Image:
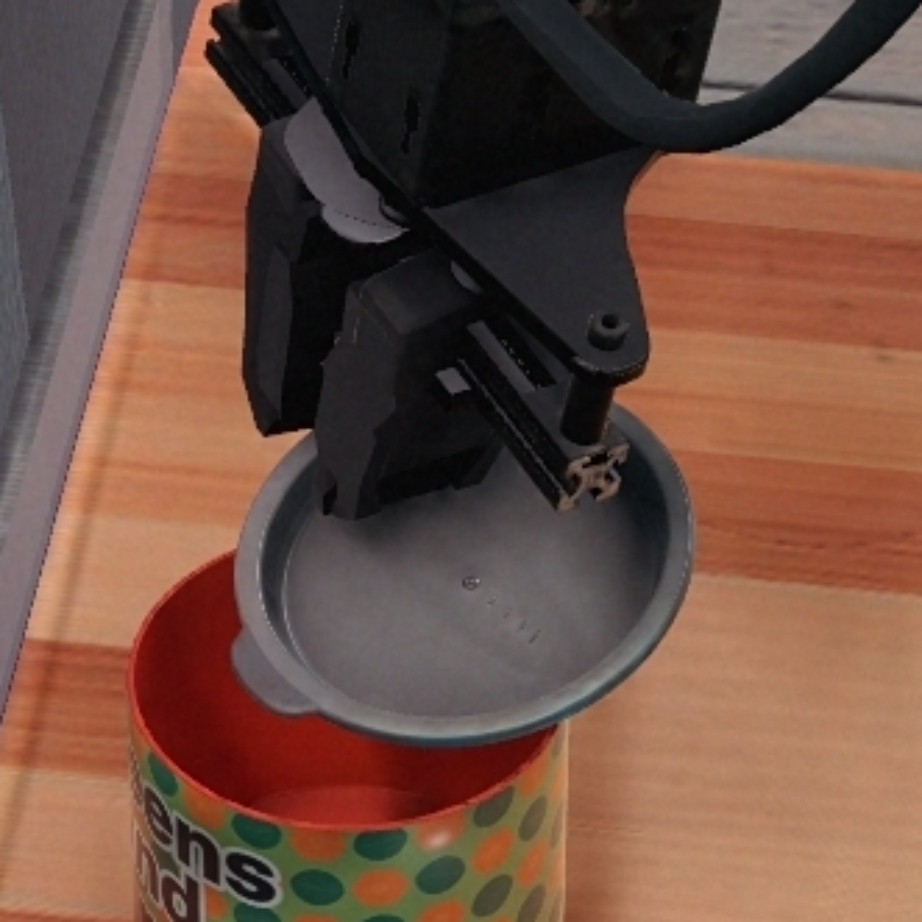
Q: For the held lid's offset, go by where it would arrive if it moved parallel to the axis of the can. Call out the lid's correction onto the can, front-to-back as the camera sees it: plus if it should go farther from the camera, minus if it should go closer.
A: -7 mm
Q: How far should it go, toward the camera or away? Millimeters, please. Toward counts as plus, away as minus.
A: +7 mm
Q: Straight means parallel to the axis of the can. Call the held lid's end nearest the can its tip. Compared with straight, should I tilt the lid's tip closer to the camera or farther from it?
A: Closer to the camera.
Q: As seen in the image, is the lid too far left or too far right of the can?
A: Too far right
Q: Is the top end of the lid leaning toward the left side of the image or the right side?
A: Left side
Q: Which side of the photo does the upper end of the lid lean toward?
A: The left.
